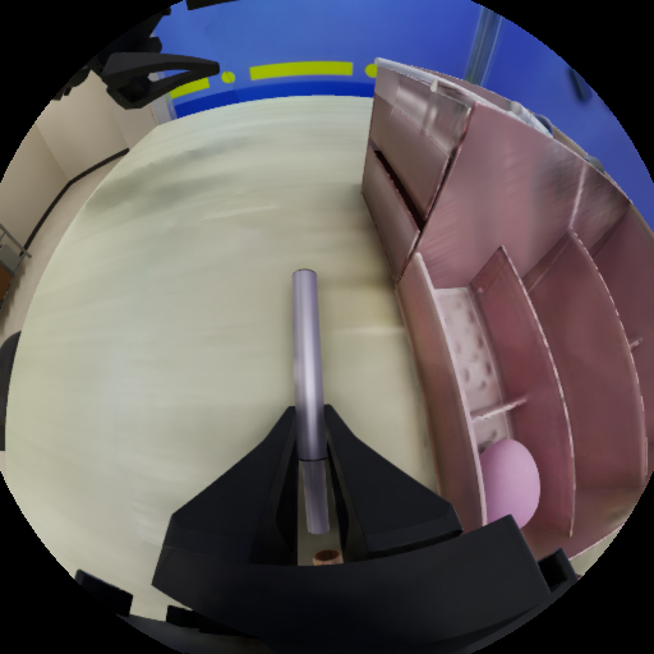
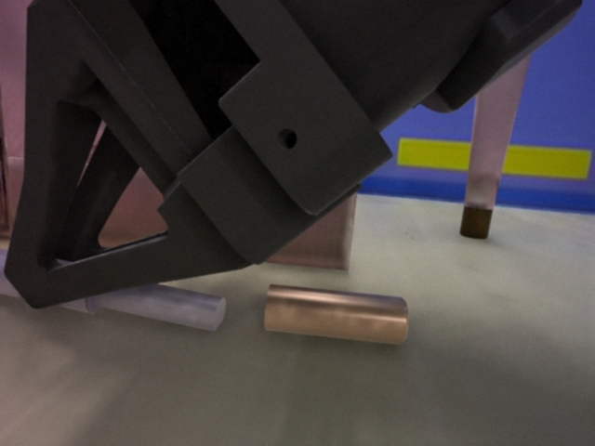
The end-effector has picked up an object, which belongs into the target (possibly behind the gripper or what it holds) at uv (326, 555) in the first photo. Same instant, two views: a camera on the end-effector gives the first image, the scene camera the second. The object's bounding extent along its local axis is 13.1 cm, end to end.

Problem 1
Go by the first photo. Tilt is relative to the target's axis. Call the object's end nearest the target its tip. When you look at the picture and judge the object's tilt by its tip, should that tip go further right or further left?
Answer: The tip should go further right.
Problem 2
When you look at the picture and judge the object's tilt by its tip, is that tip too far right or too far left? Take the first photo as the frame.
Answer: The tip is too far left.
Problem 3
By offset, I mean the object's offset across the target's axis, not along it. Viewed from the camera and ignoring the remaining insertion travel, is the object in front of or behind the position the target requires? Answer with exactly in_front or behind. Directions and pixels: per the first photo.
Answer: behind
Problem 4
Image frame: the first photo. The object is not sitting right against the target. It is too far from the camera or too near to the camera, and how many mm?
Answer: Too far from the camera, by 3.2 mm.
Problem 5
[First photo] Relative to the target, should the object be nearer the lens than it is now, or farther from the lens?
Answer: Nearer
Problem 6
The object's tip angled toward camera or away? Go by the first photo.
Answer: away
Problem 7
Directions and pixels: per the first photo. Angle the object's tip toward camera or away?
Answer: toward
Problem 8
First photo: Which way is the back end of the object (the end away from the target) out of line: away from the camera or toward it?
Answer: Toward it
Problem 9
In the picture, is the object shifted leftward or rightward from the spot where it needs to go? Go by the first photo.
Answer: It's shifted leftward.
